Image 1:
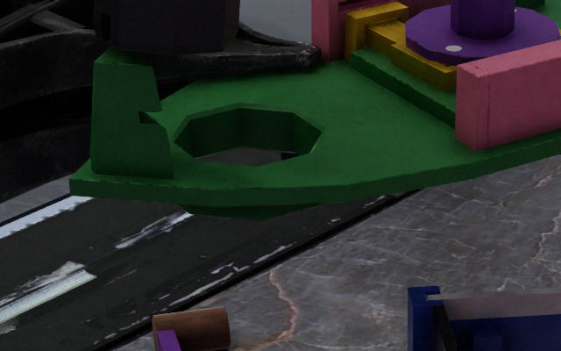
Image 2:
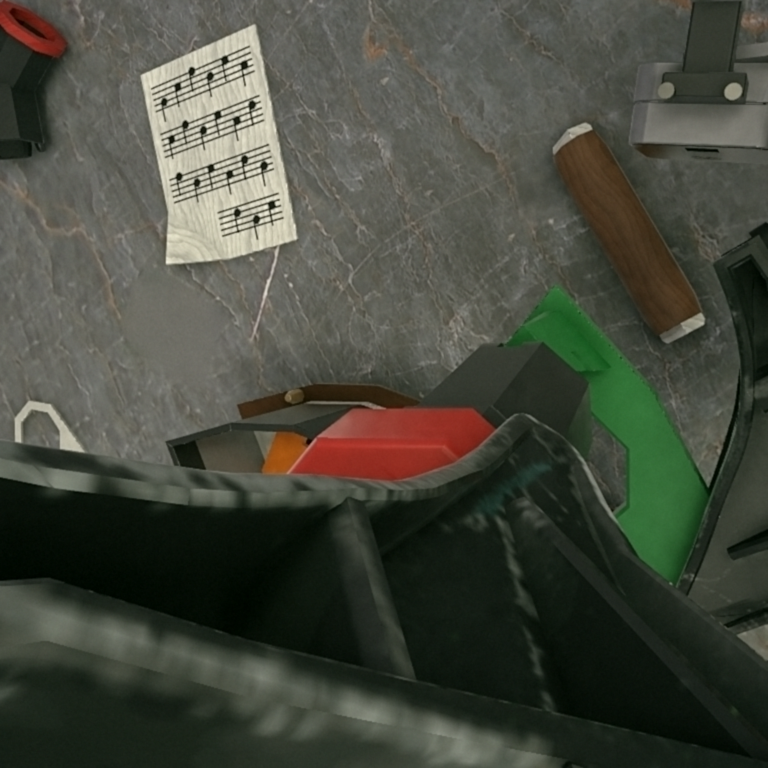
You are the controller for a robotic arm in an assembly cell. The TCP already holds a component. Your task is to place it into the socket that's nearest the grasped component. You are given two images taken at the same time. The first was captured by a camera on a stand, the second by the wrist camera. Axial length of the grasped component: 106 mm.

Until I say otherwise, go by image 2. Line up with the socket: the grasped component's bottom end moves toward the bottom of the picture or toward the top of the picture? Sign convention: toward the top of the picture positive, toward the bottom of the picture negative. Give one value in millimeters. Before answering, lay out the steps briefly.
Leading end at (520, 408), socket at (557, 474)
Gap along the axis ≈ 38.7 mm
Pushed straight in, it lands at (554, 391)
Its miss has a component of 82.5 px toward the top of the picture
Scale that way ≈ 2.94 px/mm
Offset = 82.5 / 2.94 = 28.1 mm
Answer: -28.1

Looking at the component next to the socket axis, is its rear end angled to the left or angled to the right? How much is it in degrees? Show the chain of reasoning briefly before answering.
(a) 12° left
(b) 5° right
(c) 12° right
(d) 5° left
Leading end at (520, 408)
10 mm back along its center line: (513, 418)
If it were straight, that would be at (510, 413)
The difference has a component of 3.2 px to the right
At about 3.48 px/mm, that's 3.2 / 3.48 = 0.9 mm
Its rear end leans asin(0.9 / 10) = 5° that way, so its leading end points to the left
Answer: b

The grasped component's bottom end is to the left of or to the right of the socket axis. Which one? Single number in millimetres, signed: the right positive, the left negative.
-1.7

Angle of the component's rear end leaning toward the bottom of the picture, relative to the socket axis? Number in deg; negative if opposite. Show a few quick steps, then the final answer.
Leading end at (520, 408)
10 mm back along its center line: (513, 418)
If it were straight, that would be at (510, 413)
The difference has a component of 5.5 px toward the bottom of the picture
At about 3.54 px/mm, that's 5.5 / 3.54 = 1.6 mm
Its rear end leans asin(1.6 / 10) = 9° that way, so its leading end points toward the top of the picture
Answer: 9

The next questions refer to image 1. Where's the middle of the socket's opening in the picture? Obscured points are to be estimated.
(249, 134)

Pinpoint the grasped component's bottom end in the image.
(165, 40)

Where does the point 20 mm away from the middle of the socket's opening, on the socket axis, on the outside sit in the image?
(247, 76)

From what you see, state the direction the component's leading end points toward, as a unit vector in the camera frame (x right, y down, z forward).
[-0.07, 0.95, 0.29]

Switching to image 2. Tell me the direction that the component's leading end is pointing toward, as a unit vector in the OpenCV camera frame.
[0.36, -0.28, 0.89]

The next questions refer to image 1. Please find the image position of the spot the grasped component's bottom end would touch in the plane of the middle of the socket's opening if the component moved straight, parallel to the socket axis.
(172, 155)

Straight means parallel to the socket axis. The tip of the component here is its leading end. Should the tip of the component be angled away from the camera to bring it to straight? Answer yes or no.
yes

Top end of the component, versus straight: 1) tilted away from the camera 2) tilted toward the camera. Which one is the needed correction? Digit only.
2
